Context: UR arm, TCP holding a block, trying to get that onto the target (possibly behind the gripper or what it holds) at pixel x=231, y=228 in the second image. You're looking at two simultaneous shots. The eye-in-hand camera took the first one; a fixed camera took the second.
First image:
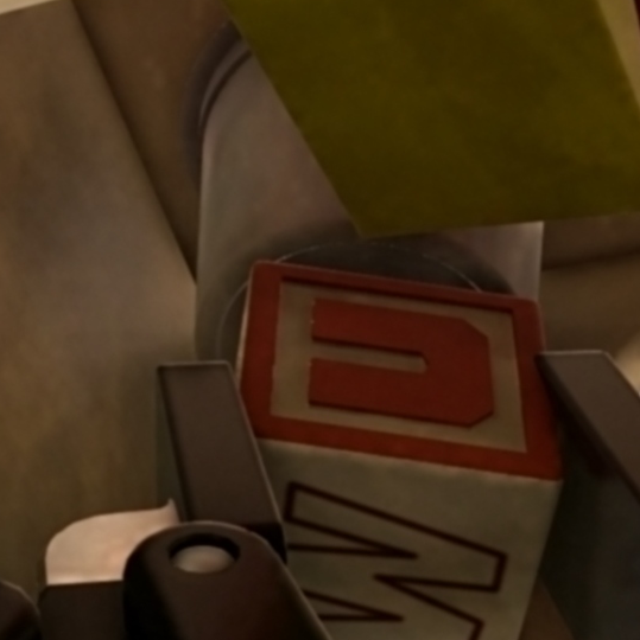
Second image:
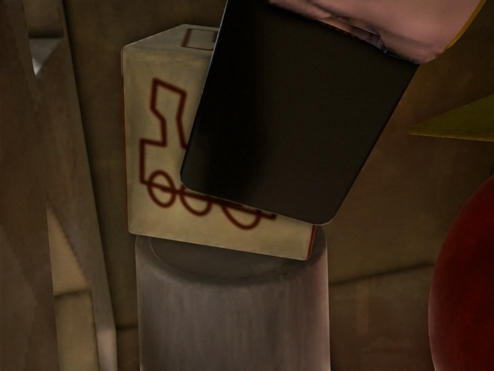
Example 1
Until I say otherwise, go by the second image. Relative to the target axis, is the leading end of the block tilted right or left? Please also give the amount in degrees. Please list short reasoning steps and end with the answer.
Leading end at [232, 206]
10 mm back along its center line: [236, 157]
If it were straight, that would be at [230, 156]
The difference has a component of 5.4 px right
At about 5.56 px/mm, that's 5.4 / 5.56 = 1.0 mm
Its rear end leans asin(1.0 / 10) = 6° that way, so its leading end points left
Answer: Left, 6°
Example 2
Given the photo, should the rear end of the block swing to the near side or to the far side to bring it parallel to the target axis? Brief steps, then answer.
If it were straight, the block would be seen about 63° from end-on
It's seen about 61° from end-on
Its rear end leans 63 - 61 = 2° to the near side, so its leading end points to the far side
Answer: Far side
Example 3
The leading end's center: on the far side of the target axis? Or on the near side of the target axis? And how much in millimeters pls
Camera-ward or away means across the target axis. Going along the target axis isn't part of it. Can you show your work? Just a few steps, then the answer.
The second image: leading end at [232, 206], target at [231, 228]
The first image: leading end at [372, 391], target at [360, 358]
Let g be the gap along the axis, d the offset away from the second image's camera, and s the offset to the right in the second image
s ≈ 0.2 mm
In the second image it looks 4.2 mm out along the axis: 0.87 g + 0.49 d = 4.2
In the first image it looks 1.5 mm across the axis (right is positive): -1.0 d - 0.08 s = 1.5
Solving: g = 5.7 mm, d = -1.5 mm
Answer: Near side, 1.5 mm
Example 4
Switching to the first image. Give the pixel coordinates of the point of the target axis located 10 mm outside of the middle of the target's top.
[356, 419]
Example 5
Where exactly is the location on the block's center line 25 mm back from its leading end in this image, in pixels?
[372, 544]
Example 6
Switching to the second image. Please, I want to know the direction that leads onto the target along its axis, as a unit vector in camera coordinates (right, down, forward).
[0.01, 0.91, 0.41]
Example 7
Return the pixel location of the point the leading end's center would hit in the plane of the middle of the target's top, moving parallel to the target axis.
[232, 232]
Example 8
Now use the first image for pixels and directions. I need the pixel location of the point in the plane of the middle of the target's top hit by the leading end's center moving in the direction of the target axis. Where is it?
[374, 357]
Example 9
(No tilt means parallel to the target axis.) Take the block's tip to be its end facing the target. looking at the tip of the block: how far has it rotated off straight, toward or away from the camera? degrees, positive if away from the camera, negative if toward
+6°
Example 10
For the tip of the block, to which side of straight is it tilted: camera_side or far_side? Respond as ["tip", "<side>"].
["tip", "far_side"]
